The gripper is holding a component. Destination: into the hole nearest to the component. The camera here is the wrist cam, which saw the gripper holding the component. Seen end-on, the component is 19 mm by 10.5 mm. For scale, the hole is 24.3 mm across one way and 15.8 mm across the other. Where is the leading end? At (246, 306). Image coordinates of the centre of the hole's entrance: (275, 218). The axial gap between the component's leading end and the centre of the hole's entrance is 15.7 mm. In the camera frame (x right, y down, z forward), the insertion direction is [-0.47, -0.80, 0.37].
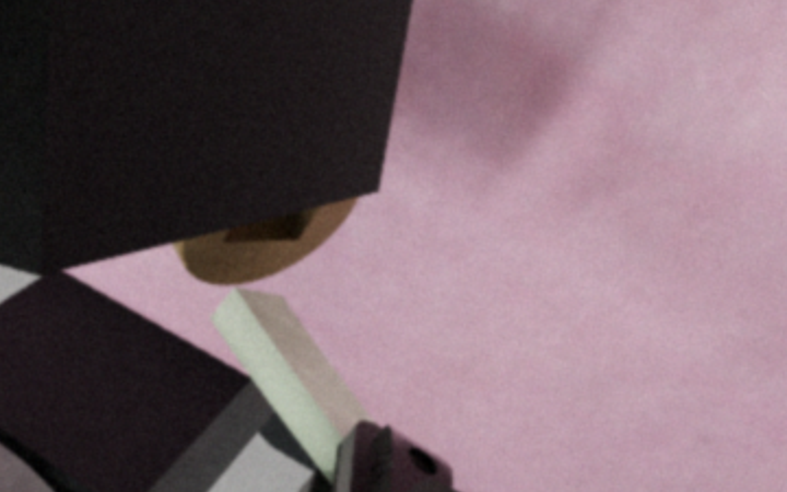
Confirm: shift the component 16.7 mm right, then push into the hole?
No. Swing the component's back end 7° left, pivoting on its leading end. Turn it 18° counterclockwise, as seen from its back end. Then make that move, and guide it straight in.
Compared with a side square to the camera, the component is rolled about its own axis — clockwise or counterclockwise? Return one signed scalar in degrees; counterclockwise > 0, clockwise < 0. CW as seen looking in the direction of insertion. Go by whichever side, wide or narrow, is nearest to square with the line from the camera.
24
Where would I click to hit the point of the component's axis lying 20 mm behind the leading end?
(295, 368)
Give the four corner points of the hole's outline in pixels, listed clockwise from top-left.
(250, 194), (328, 194), (298, 239), (221, 243)
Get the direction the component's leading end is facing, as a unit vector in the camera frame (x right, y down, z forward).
[-0.56, -0.74, 0.38]
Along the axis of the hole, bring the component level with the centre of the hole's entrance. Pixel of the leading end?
(217, 256)
